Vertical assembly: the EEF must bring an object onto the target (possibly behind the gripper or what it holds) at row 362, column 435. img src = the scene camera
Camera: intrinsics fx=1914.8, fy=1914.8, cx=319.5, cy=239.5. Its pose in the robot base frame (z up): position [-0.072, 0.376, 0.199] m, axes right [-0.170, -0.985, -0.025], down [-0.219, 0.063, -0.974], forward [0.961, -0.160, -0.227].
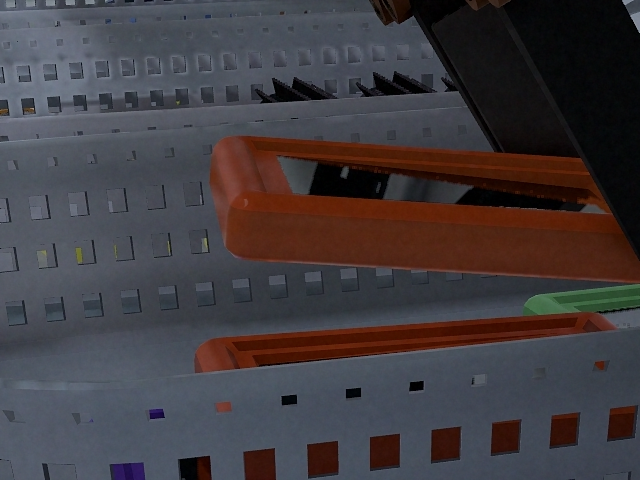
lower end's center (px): (446, 235)

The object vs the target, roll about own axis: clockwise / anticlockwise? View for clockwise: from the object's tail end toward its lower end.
clockwise
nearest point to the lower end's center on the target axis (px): (434, 236)

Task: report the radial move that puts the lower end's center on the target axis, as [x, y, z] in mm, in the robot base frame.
[-0.9, 3.0, 0.0]
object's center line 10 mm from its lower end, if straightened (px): (445, 192)

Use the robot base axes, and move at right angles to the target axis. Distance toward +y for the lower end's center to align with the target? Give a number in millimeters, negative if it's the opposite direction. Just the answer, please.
3.0

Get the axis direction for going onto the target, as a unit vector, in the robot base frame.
[0.00, 0.00, -1.00]
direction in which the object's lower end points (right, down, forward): [-0.09, 0.97, 0.22]
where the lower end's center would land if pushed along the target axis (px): (447, 360)

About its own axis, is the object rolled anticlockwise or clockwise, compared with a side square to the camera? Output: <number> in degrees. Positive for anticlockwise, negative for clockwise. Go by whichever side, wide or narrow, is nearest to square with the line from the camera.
11

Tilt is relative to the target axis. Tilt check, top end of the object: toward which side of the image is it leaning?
Right
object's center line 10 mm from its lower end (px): (450, 192)

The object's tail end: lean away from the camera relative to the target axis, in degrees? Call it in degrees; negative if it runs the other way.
1

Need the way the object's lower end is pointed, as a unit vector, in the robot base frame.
[0.01, 0.11, -0.99]
